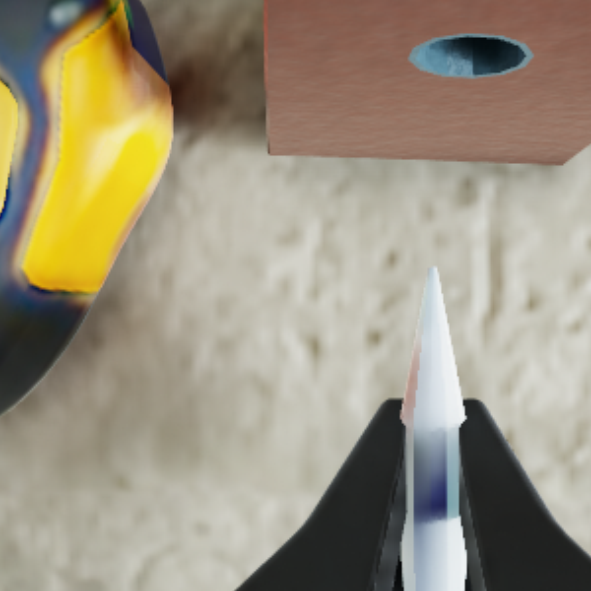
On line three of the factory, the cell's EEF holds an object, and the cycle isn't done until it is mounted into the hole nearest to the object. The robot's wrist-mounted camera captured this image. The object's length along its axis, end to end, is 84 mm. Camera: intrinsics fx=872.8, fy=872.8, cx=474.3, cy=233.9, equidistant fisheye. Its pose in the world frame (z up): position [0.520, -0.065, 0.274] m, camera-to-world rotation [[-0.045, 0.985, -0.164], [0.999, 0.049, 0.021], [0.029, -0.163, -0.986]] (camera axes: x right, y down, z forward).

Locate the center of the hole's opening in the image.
[470, 57]

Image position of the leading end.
[432, 267]

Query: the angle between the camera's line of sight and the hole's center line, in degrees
69.0

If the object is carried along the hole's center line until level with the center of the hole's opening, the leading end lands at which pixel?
[431, 78]

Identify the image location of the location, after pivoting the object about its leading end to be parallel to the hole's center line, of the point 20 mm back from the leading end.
[434, 438]

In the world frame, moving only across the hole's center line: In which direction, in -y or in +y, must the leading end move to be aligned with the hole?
+y

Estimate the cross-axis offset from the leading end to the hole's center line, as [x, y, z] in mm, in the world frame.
[-0.3, 4.7, 7.2]

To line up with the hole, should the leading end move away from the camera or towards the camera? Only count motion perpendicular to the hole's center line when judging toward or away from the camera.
Towards

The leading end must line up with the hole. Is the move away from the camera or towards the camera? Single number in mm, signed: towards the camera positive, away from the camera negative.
+7.2

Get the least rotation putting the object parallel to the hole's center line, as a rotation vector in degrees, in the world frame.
[0, 0, 1]

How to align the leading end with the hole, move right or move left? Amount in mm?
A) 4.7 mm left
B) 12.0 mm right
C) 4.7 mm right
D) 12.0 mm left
C

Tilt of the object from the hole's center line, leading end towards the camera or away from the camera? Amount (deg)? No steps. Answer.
0.0°

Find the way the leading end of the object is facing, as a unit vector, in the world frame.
[-1.00, -0.05, 0.00]
